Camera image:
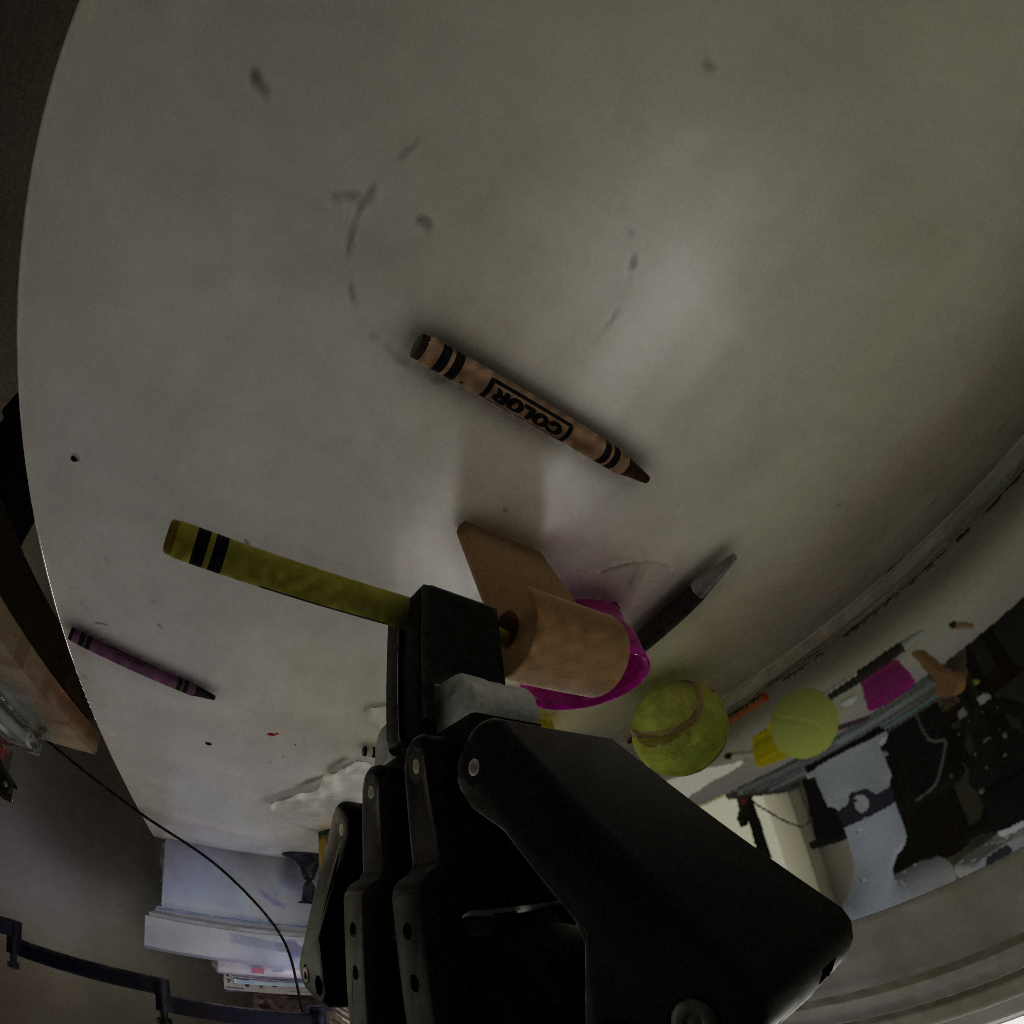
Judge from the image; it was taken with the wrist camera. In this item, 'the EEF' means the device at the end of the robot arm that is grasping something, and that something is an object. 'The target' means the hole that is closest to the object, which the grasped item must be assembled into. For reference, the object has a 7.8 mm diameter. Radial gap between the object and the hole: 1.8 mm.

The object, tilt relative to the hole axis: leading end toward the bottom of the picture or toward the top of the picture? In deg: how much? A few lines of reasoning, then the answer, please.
Leading end at [505, 639]
50 mm back along its center line: [329, 590]
If it were straight, that would be at [329, 585]
The difference has a component of 4.9 px toward the bottom of the picture
At about 4.46 px/mm, that's 4.9 / 4.46 = 1.1 mm
Its back end leans asin(1.1 / 50) = 1° that way, so its leading end points toward the top of the picture
Answer: Up, 1°

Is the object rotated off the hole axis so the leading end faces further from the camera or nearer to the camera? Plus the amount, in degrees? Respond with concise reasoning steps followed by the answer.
If it were straight, the object would be seen about 55° from end-on
It's seen about 54° from end-on
Its back end leans 55 - 54 = 1° nearer to the camera, so its leading end points further from the camera
Answer: Further, 1°

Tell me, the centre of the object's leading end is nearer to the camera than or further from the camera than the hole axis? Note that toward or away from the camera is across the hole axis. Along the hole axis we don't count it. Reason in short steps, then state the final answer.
Leading end at [505, 639], hole at [505, 630]
Gap along the axis ≈ 1.0 mm
Pushed straight in, it lands at [508, 640]
Its miss has a component of 5.7 px nearer to the camera
Scale that way ≈ 2.13 px/mm
Offset = 5.7 / 2.13 = 2.7 mm
Answer: Nearer

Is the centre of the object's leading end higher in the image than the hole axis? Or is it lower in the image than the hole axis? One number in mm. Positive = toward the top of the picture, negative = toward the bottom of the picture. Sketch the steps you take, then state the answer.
Leading end at [505, 639], hole at [505, 630]
Gap along the axis ≈ 1.0 mm
Pushed straight in, it lands at [508, 640]
Its miss has a component of 8.6 px toward the bottom of the picture
Scale that way ≈ 3.66 px/mm
Offset = 8.6 / 3.66 = 2.3 mm
Answer: -2.3

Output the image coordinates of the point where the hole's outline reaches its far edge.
[494, 627]

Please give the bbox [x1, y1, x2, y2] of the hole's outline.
[493, 610, 518, 650]

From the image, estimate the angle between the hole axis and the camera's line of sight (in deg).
55°

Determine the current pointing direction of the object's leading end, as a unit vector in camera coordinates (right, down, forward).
[0.78, 0.33, 0.53]

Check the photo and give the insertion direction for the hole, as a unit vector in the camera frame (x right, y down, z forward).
[0.78, 0.35, 0.51]

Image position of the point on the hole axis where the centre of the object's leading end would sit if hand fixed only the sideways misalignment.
[502, 629]
